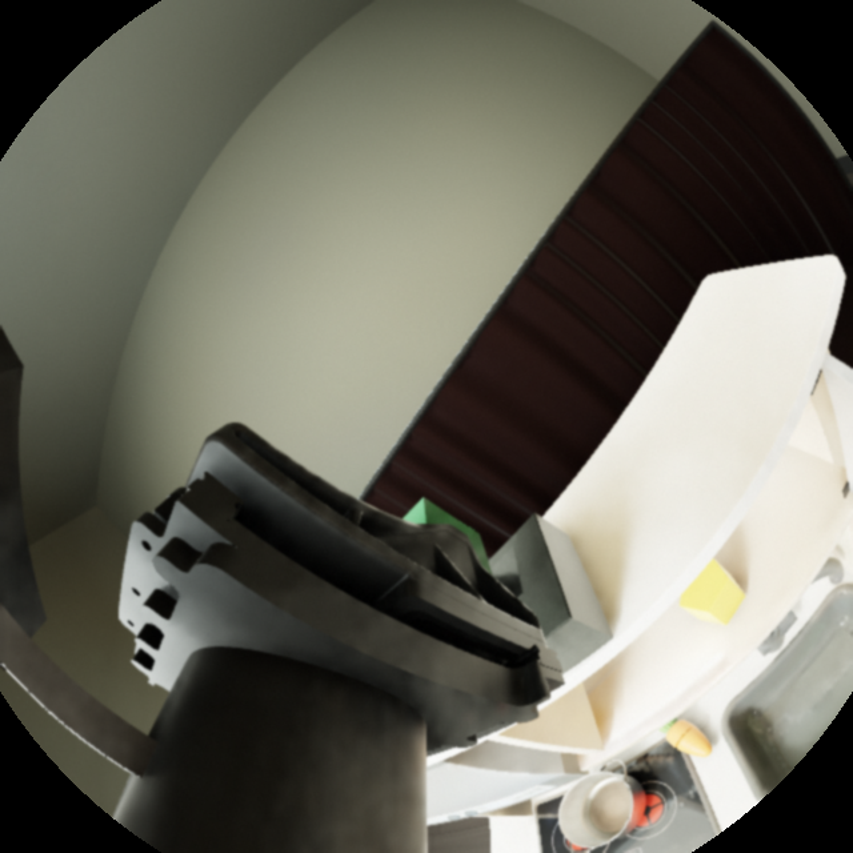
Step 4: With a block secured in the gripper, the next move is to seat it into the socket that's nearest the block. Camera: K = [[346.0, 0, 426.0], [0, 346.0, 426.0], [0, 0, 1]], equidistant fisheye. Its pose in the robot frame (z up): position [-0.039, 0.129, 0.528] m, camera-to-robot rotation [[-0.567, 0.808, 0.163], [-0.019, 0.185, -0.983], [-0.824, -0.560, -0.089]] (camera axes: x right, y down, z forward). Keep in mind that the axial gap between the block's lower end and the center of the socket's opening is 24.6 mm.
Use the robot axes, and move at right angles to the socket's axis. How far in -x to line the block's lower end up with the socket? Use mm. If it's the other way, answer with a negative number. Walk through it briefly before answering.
Move down in the image ≈ -1.9 mm, along [0.90, 0.44, 0.00]
Move away from the camera ≈ 9.0 mm, along [0.44, -0.90, 0.00]
x: -1.9 × 0.9 + 9.0 × 0.44 = 2.2 mm
Answer: -2.2

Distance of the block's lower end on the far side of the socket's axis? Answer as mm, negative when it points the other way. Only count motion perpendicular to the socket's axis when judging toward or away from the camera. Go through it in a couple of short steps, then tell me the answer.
Leading end at (468, 571), socket at (499, 584)
Gap along the axis ≈ 24.6 mm
Pushed straight in, it lands at (504, 591)
Its miss has a component of 8.1 px toward the camera
Scale that way ≈ 0.9 px/mm
Offset = 8.1 / 0.9 = 9.0 mm
Answer: -9.0

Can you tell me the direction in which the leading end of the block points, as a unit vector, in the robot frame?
[0.08, -0.16, -0.98]

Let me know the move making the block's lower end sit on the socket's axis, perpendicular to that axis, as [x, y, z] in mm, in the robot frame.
[2.3, -8.9, 0.0]

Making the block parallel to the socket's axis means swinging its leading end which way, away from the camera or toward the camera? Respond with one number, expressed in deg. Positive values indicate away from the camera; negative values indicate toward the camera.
-10

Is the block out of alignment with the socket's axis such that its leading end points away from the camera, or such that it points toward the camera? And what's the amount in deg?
away, 10°

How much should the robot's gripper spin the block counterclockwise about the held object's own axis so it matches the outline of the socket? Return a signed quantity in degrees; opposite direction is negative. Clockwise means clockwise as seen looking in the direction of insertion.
-3

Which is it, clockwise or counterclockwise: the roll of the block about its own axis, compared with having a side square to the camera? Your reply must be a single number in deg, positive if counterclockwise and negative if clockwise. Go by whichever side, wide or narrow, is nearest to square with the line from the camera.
-31

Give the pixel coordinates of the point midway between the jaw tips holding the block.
(435, 550)

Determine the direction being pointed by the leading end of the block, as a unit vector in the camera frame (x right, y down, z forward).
[0.77, 0.59, 0.26]

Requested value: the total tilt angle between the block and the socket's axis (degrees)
10°
